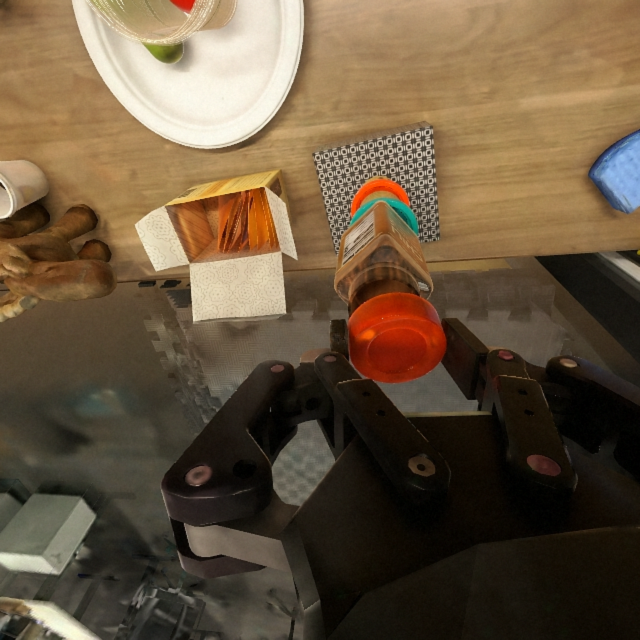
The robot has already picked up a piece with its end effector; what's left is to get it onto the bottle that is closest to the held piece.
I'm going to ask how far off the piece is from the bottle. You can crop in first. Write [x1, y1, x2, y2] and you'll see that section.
[310, 240, 450, 380]
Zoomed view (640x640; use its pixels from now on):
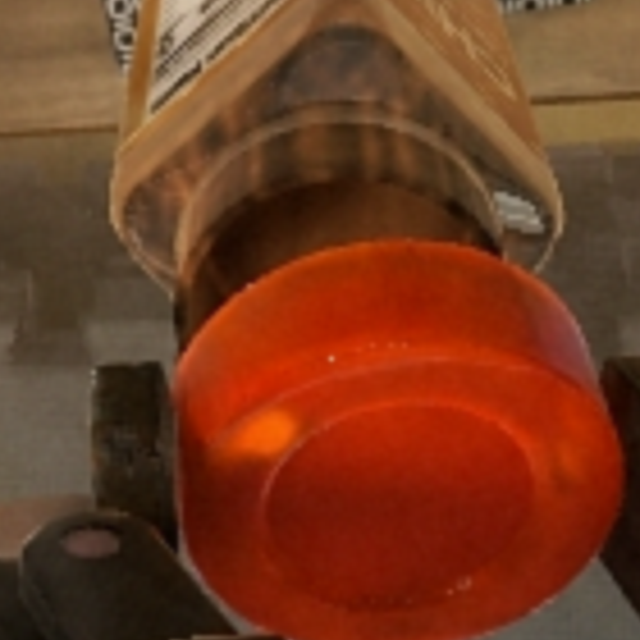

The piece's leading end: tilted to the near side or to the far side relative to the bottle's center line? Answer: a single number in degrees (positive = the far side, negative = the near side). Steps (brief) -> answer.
If it were straight, the piece would be seen about 35° from end-on
It's seen about 42° from end-on
Its back end leans 42 - 35 = 7° to the far side, so its leading end points to the near side
Final answer: -7

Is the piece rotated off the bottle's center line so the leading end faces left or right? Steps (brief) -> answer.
Leading end at [376, 411]
10 mm back along its center line: [392, 476]
If it were straight, that would be at [382, 467]
The difference has a component of 8.8 px right
At about 10.16 px/mm, that's 8.8 / 10.16 = 0.9 mm
Its back end leans asin(0.9 / 10) = 5° that way, so its leading end points left
Final answer: left

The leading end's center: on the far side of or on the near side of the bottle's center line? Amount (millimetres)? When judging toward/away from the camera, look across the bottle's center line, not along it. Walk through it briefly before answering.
Leading end at [376, 411], bottle at [340, 319]
Gap along the axis ≈ 12.2 mm
Pushed straight on, it lands at [370, 348]
Its miss has a component of 31.9 px to the far side
Scale that way ≈ 7.61 px/mm
Offset = 31.9 / 7.61 = 4.2 mm
Final answer: 4.2 mm to the far side

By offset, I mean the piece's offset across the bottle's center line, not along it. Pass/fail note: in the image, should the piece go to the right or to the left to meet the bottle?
To the left

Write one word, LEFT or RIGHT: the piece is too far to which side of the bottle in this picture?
RIGHT
